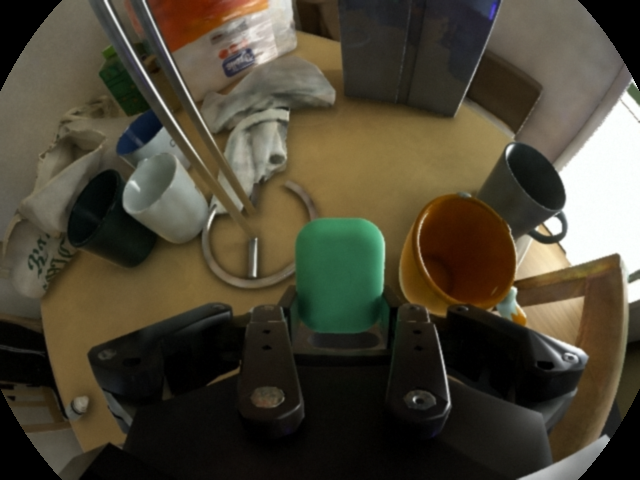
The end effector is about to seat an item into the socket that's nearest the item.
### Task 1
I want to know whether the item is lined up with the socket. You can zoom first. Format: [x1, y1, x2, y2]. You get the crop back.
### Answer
[190, 180, 450, 440]
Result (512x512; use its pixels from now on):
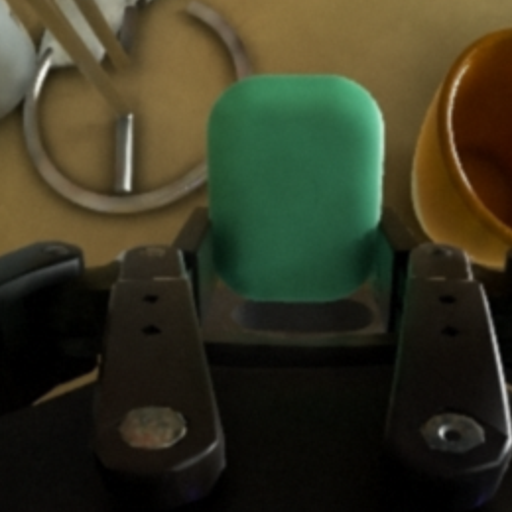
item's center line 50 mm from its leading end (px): (295, 116)
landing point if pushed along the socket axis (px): (291, 353)
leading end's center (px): (293, 296)

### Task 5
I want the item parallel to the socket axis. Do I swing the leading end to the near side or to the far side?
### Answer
near side

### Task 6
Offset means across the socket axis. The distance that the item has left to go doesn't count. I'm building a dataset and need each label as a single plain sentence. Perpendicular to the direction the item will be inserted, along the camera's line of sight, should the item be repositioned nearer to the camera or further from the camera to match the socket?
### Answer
It should be repositioned further from the camera.
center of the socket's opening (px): (303, 314)
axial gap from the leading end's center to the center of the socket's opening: 19 mm
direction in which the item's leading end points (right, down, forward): [0.01, 0.99, 0.11]
